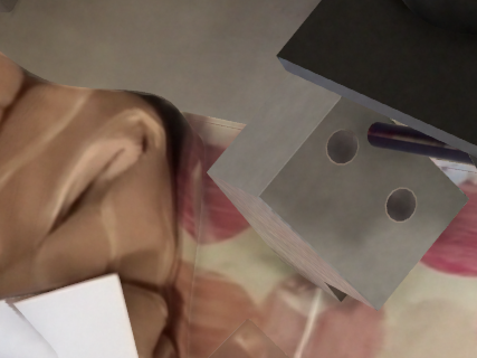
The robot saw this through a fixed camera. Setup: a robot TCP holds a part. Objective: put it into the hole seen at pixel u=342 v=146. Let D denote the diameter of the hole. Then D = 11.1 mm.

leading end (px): x=377, y=134
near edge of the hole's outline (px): x=328, y=141
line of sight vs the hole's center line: 28 degrees
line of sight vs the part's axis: 33 degrees
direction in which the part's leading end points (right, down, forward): [-0.54, -0.16, 0.83]
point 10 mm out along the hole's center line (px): x=356, y=152
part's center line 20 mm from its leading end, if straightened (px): x=406, y=145
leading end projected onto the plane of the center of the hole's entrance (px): x=370, y=131
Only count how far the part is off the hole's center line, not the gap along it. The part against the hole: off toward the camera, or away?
away
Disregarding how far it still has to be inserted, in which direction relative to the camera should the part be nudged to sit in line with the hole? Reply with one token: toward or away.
toward
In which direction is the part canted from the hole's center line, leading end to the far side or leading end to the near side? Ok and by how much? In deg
3 degrees to the near side
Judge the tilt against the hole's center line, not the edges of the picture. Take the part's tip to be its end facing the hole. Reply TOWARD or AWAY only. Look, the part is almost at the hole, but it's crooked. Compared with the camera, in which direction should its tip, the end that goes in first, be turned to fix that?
AWAY
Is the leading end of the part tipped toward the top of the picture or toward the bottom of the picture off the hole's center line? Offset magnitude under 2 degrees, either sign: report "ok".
down
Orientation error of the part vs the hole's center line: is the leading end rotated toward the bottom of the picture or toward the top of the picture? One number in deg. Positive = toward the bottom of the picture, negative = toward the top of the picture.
+6
